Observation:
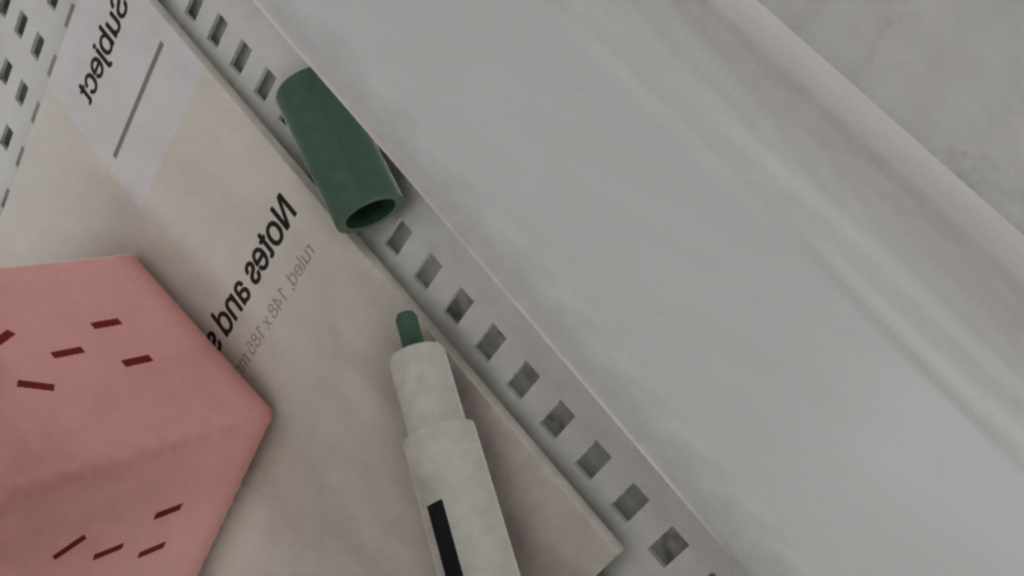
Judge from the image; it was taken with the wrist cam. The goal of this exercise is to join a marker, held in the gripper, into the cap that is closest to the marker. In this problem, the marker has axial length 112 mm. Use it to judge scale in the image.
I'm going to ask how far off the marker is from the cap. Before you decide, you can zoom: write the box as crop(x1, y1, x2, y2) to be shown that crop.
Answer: crop(120, 40, 540, 460)
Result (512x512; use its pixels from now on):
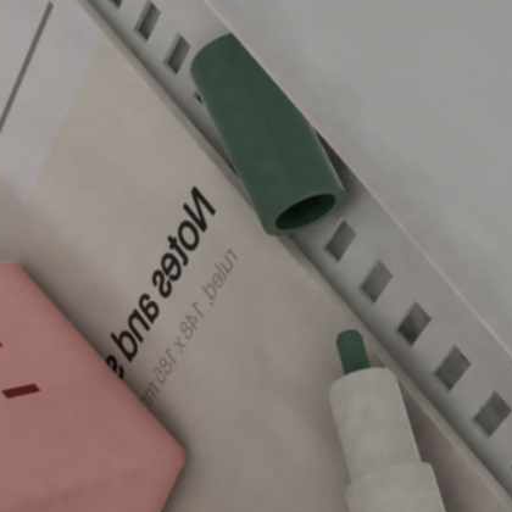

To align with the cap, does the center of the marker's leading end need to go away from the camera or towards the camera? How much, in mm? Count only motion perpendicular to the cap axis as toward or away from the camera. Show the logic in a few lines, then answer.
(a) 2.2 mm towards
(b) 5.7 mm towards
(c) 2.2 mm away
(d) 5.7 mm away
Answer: Leading end at [346, 331], cap at [305, 212]
Gap along the axis ≈ 21.5 mm
Pushed straight in, it lands at [285, 206]
Its miss has a component of 13.9 px towards the camera
Scale that way ≈ 2.45 px/mm
Offset = 13.9 / 2.45 = 5.7 mm
Answer: d

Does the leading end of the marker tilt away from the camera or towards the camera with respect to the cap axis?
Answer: Away

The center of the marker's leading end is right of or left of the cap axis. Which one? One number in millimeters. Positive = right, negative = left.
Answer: -2.4

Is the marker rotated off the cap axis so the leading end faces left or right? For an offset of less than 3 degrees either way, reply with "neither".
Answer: Right
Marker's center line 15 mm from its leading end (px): [373, 425]
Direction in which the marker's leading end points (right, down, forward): [-0.30, -0.86, 0.42]
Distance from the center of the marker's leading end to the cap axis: 6.2 mm
